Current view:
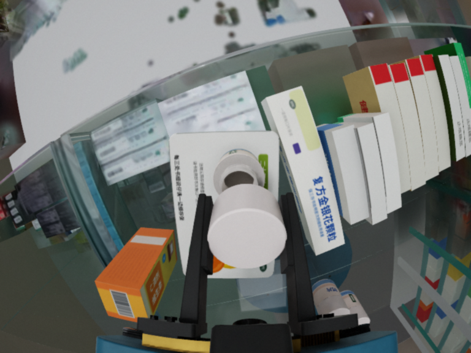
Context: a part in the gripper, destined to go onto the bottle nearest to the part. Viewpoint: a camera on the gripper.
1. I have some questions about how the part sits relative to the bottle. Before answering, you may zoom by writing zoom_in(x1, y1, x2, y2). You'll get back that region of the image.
zoom_in(160, 120, 300, 260)
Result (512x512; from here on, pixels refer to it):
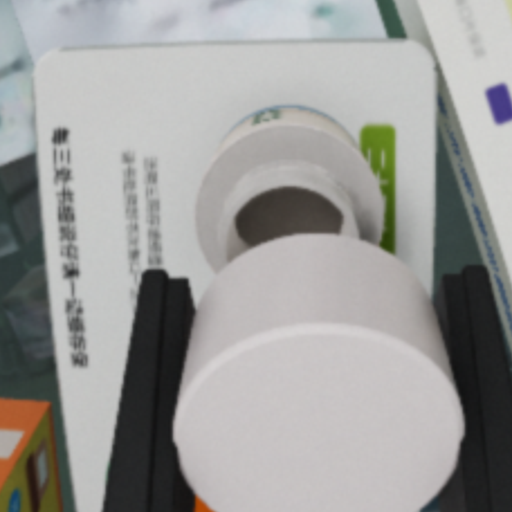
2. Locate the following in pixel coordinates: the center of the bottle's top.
x=289, y=248
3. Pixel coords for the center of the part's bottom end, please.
x=315, y=343
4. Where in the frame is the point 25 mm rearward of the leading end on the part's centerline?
x=319, y=442
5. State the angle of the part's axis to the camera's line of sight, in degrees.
34 degrees
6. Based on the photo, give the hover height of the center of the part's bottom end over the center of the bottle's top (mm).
21 mm
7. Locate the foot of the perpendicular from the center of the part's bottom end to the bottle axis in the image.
x=289, y=284
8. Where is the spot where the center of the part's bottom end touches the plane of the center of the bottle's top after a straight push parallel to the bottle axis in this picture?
x=311, y=300
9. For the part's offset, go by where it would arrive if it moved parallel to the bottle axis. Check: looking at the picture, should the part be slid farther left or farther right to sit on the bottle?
Farther left
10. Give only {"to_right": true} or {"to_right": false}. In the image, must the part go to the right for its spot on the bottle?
{"to_right": false}
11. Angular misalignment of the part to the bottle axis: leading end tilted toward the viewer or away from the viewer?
toward
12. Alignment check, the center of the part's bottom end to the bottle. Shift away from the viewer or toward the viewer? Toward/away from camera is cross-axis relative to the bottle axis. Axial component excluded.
toward
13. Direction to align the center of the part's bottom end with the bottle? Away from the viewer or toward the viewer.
toward
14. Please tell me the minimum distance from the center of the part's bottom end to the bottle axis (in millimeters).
11 mm
